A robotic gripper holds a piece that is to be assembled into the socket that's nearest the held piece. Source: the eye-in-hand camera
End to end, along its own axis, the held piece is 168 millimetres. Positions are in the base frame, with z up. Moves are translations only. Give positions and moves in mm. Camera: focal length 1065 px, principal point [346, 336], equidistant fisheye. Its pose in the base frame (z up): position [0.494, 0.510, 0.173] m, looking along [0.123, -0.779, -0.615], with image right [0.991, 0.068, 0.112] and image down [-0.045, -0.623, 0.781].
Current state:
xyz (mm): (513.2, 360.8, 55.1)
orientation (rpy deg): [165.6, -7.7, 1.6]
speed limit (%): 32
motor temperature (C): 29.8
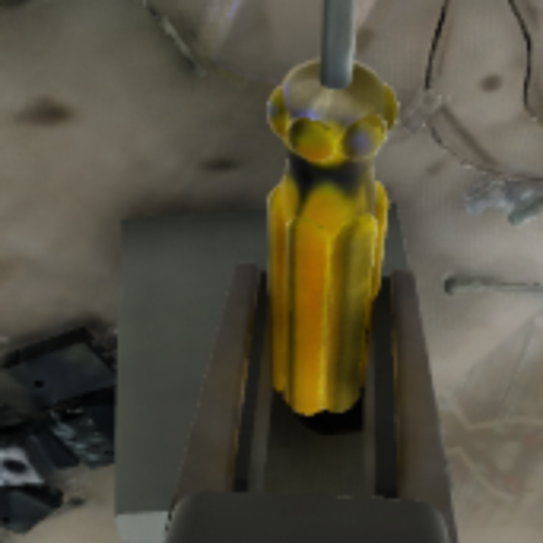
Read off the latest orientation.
[165.6, -7.7, 1.6]

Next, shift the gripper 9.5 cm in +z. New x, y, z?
(513.2, 360.8, 150.1)

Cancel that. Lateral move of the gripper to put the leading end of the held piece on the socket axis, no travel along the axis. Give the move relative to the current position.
(4.6, 0.2, -5.2)
